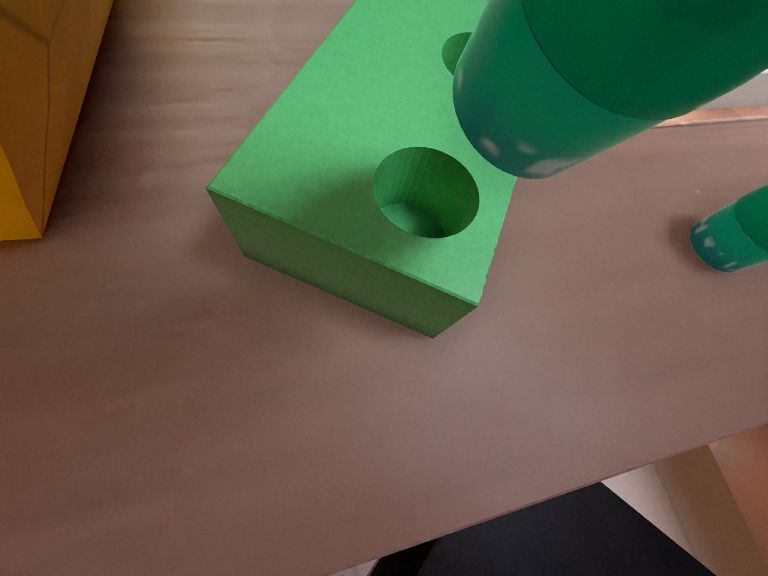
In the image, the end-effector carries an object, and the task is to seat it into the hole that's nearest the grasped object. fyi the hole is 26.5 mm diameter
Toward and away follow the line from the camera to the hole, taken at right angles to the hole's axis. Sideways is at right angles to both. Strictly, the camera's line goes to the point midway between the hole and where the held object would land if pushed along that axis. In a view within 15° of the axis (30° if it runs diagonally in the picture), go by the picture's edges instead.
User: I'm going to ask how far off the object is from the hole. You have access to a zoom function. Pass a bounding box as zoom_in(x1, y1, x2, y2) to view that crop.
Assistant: zoom_in(348, 0, 768, 420)
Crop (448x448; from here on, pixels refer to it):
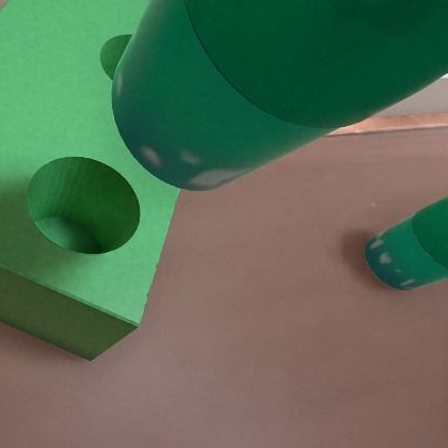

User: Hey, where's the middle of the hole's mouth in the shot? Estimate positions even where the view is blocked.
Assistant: (84,202)

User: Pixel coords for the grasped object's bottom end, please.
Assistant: (187,111)

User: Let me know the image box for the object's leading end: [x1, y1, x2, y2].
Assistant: [109, 31, 259, 193]

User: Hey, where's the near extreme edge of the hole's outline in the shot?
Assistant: (60,246)

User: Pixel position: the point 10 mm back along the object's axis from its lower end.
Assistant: (242,56)

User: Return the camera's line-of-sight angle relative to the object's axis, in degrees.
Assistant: 46

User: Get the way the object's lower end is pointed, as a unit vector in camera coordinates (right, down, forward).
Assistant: [-0.20, 0.07, 0.98]

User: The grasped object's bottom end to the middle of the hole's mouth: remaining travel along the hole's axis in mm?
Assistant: 30 mm

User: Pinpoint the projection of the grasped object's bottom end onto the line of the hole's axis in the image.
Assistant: (141,71)

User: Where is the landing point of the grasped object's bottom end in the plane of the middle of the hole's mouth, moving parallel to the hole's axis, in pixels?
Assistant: (112,230)

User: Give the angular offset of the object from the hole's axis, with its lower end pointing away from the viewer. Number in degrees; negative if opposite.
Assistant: 14

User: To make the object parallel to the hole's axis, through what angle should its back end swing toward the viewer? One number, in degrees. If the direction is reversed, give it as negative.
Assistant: -14

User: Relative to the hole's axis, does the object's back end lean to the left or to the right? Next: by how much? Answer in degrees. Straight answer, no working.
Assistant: 10° right

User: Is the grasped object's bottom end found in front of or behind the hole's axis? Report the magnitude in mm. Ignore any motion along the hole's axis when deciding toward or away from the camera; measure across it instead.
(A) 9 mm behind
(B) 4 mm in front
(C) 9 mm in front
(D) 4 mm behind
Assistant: B

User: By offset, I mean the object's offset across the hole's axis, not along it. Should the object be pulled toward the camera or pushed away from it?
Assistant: pushed

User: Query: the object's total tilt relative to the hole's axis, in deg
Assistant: 17
